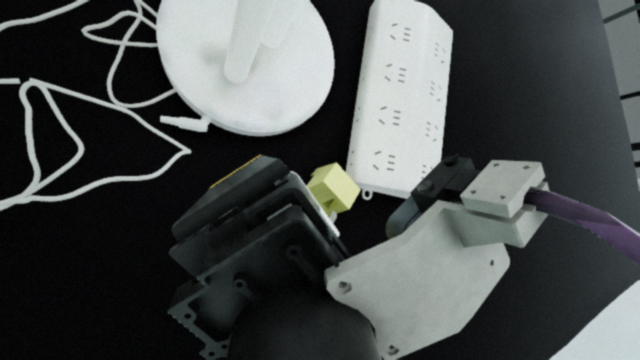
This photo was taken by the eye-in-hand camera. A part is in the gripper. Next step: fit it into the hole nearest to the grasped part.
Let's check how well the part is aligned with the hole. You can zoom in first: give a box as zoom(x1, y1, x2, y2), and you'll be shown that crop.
zoom(270, 170, 370, 270)
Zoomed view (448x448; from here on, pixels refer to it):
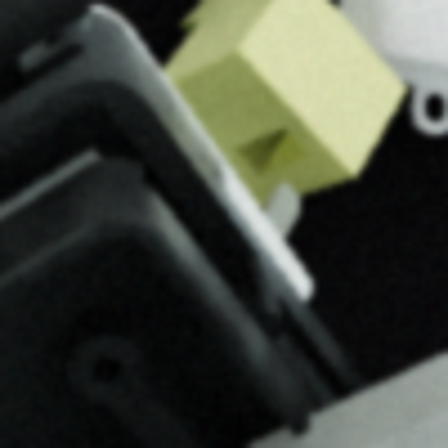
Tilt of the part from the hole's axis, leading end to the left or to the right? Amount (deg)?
2 degrees left
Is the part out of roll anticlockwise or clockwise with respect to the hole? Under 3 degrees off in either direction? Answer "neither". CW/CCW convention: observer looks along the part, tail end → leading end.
clockwise
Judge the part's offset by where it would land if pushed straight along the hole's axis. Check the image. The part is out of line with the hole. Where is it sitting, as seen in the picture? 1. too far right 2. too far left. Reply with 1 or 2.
1
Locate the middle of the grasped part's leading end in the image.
(264, 196)
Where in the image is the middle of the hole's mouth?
(271, 152)
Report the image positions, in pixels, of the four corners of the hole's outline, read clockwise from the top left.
(234, 148), (284, 128), (310, 156), (259, 175)
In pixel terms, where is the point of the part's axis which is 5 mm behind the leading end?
(253, 215)
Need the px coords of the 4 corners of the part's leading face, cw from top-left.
(226, 189), (285, 178), (303, 204), (243, 213)
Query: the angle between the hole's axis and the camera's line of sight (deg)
54
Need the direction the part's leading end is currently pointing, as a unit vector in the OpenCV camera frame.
[0.41, -0.61, 0.68]
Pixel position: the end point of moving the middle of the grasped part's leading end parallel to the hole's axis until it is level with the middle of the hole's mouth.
(286, 161)
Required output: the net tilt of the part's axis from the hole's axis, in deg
4
